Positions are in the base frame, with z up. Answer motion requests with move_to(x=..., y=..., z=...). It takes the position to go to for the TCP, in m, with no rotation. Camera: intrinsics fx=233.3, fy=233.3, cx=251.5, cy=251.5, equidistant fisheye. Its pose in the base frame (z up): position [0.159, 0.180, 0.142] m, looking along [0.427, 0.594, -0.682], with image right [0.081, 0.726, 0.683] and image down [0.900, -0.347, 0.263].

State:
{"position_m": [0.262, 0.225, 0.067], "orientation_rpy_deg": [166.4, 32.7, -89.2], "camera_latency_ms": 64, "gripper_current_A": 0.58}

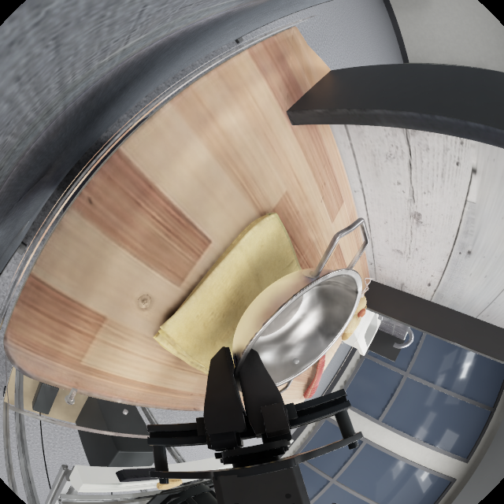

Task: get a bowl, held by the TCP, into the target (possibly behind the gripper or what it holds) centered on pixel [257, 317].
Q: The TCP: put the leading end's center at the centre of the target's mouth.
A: move_to(x=0.268, y=0.217, z=0.057)
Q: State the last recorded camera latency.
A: 64 ms
